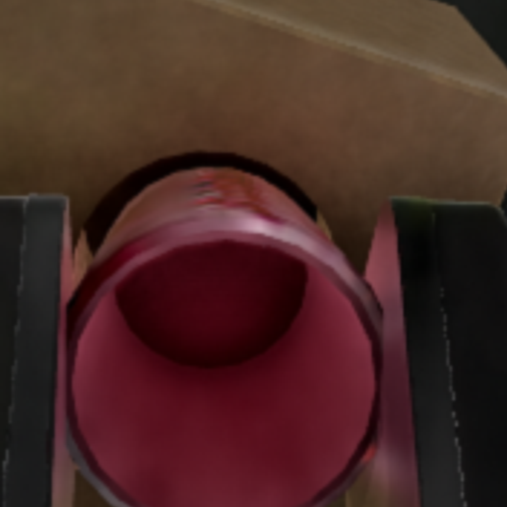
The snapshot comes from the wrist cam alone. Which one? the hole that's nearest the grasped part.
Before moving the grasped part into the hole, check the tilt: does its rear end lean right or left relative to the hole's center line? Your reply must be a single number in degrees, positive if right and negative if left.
1

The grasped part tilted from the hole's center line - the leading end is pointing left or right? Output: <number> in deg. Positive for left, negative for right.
1

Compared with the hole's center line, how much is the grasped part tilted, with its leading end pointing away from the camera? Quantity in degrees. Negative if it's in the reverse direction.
6

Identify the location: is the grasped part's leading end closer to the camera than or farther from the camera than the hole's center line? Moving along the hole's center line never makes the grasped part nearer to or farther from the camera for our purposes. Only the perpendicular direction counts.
Closer

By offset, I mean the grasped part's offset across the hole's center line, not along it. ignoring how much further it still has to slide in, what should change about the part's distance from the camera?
make it farther

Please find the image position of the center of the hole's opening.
(204, 276)

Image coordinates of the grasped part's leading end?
(209, 267)

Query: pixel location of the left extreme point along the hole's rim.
(71, 286)

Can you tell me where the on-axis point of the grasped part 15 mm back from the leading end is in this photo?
(219, 349)

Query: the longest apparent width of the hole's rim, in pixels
265

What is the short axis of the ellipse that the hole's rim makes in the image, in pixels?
243

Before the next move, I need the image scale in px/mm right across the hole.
15.1

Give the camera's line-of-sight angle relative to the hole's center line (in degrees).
23

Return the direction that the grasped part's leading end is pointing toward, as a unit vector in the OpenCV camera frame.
[0.00, -0.24, 0.97]

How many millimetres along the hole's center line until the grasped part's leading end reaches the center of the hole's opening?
5 mm

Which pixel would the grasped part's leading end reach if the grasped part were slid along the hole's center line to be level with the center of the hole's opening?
(207, 236)

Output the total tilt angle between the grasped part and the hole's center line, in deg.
6
